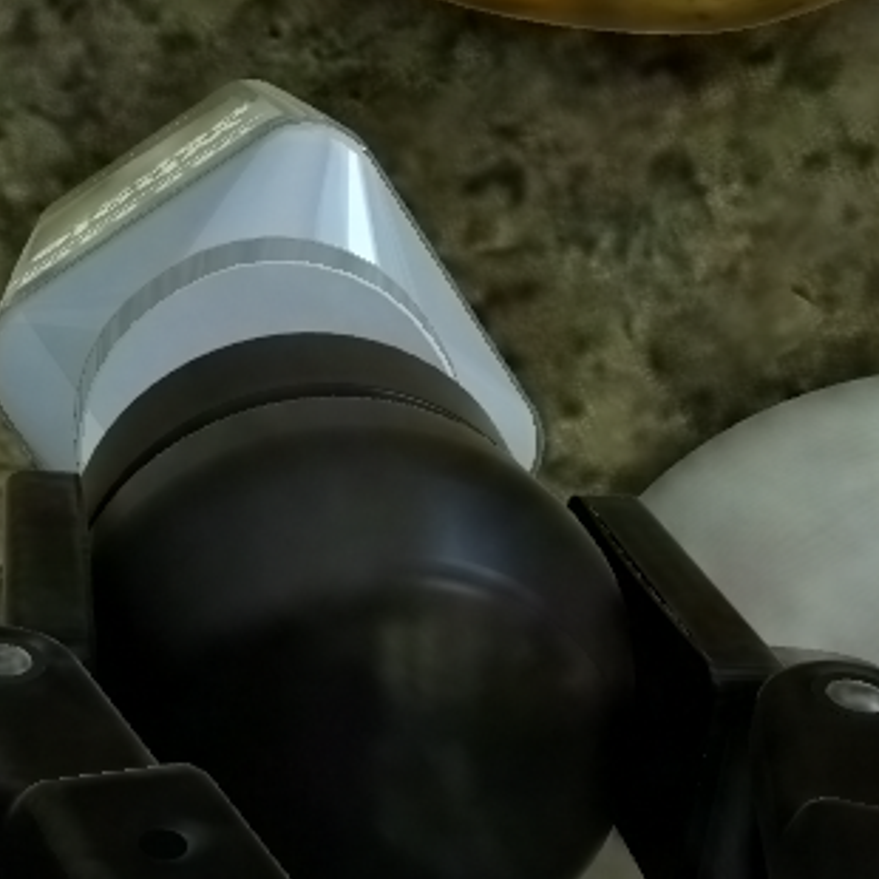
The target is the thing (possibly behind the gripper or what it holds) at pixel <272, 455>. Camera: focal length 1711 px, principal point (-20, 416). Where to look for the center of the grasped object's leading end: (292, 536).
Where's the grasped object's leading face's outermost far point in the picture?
(345, 713)
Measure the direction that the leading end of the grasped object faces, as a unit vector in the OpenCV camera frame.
[0.02, -0.45, 0.89]
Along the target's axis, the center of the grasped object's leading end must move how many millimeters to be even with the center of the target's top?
7 mm
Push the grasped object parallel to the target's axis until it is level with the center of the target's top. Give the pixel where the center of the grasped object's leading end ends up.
(286, 518)
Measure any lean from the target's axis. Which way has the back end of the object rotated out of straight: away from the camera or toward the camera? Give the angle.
Away from the camera, 14°
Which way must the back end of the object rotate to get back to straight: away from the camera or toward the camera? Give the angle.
Toward the camera, 14°
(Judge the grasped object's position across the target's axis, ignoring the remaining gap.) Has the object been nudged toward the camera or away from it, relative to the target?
Away from it
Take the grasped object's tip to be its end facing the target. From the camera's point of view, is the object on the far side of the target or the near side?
The far side
